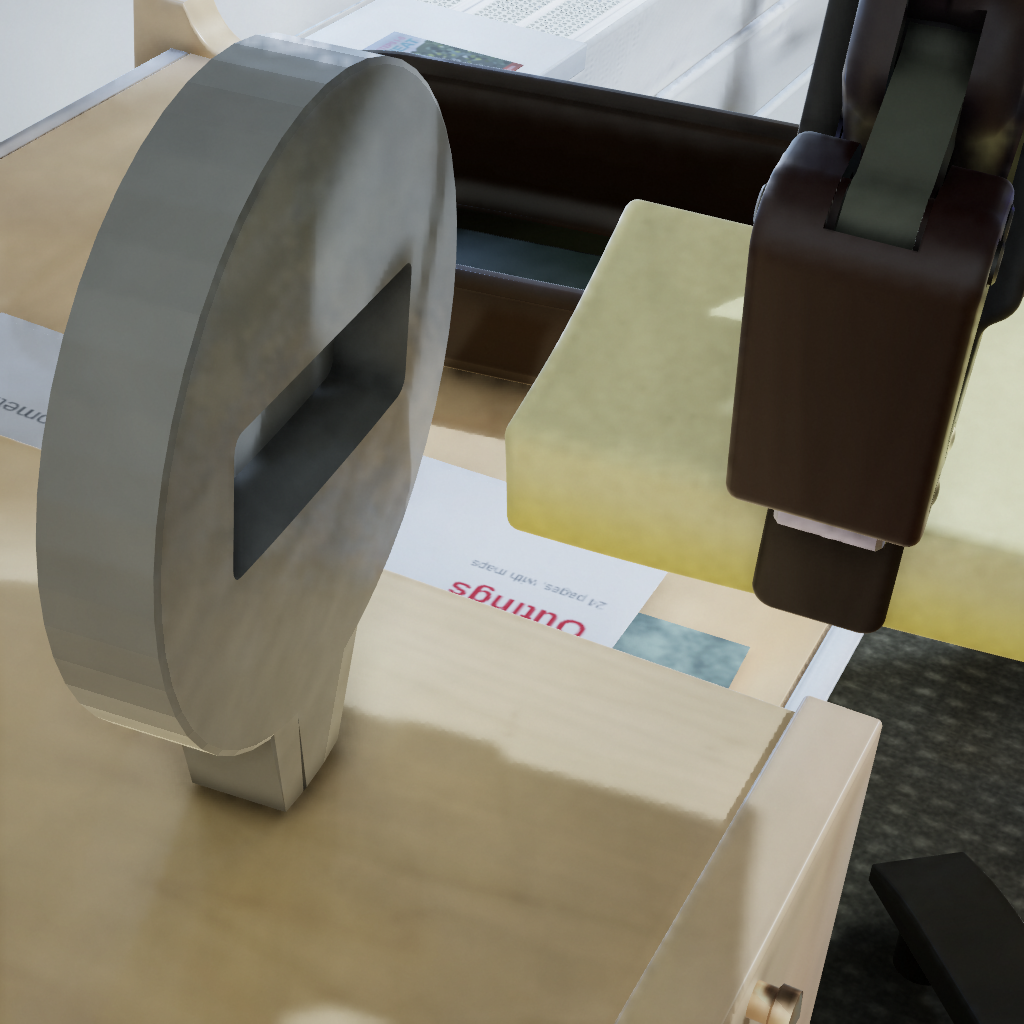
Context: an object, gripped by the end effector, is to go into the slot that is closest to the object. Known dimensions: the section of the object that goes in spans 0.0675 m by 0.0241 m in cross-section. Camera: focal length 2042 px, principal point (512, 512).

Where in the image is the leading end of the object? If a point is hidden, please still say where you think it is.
(566, 355)
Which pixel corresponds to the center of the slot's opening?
(328, 413)
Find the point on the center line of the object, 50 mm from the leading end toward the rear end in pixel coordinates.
(847, 420)
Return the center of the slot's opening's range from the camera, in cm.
35.0 cm
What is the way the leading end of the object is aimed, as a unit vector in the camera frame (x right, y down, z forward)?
[-0.94, -0.24, 0.26]
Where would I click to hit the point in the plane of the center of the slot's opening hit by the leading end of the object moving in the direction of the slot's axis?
(387, 311)
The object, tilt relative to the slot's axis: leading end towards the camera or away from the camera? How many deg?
away, 1°
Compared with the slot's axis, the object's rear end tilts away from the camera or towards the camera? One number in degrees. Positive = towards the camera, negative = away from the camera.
+1
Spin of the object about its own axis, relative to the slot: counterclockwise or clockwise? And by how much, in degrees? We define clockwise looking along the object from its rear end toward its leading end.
counterclockwise, 13°
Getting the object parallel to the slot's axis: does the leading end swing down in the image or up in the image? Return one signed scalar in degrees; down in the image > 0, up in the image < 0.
-1
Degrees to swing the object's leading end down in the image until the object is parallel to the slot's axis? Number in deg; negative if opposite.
-1
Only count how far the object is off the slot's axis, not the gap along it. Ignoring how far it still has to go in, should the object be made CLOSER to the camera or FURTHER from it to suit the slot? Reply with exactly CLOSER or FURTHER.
CLOSER
